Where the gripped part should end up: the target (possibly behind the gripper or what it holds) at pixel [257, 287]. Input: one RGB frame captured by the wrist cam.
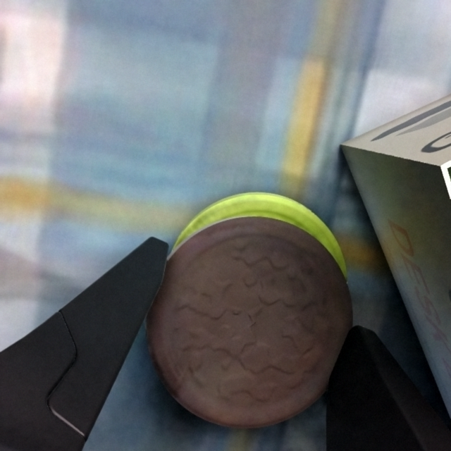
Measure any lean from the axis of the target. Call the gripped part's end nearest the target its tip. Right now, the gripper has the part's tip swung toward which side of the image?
Left
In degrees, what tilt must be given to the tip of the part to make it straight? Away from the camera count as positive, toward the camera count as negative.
-8.3°
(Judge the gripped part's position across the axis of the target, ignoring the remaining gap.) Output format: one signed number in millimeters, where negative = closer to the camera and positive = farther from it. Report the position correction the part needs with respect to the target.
-2
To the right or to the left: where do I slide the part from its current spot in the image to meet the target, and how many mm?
To the right, 4 mm
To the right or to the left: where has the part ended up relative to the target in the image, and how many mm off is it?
To the left, 4 mm
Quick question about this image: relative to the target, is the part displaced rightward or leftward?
It's displaced leftward.
